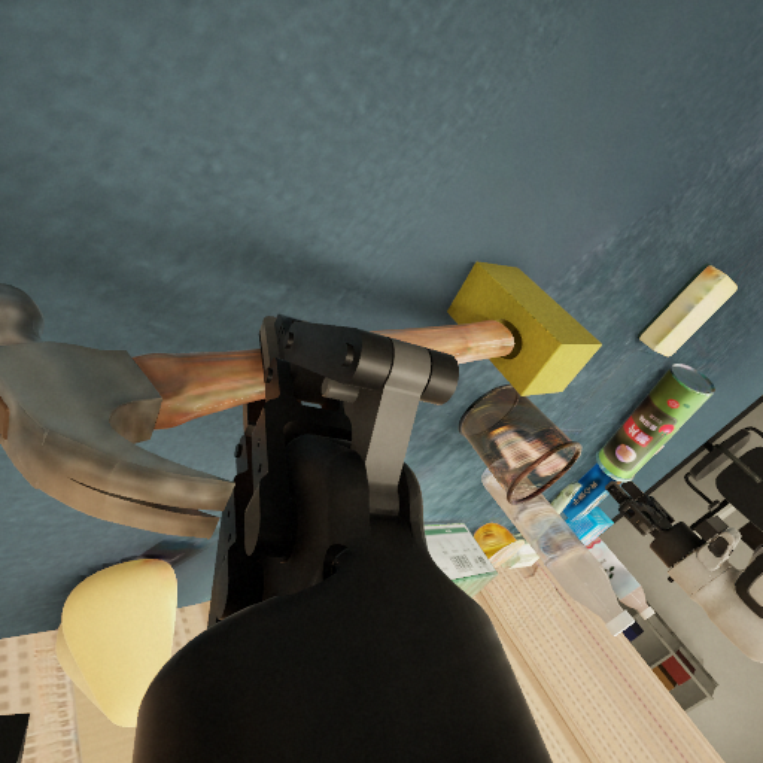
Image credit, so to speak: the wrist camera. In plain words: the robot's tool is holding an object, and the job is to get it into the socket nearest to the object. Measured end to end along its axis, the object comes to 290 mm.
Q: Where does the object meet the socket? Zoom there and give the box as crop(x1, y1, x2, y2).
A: crop(360, 210, 570, 420)
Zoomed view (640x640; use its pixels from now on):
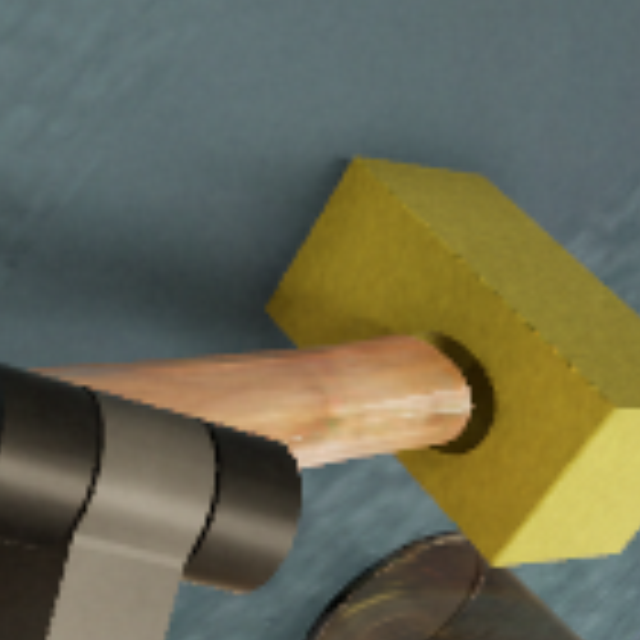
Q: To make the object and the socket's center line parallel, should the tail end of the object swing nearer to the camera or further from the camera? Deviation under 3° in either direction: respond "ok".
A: further
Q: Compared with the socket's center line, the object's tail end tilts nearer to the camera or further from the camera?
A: nearer
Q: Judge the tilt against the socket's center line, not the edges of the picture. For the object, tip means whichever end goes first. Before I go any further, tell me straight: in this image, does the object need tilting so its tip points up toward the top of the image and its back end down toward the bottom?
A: No
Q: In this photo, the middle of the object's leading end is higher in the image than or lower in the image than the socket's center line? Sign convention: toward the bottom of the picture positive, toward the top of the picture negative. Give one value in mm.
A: -0.9
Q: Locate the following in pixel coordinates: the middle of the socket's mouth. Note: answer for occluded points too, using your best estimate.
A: (441, 392)
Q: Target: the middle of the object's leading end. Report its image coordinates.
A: (418, 388)
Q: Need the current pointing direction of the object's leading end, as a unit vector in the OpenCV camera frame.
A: [0.62, -0.14, 0.77]
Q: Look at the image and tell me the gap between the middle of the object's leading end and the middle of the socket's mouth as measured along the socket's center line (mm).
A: 7.1 mm
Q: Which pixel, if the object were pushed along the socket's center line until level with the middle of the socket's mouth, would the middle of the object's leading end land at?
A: (438, 388)
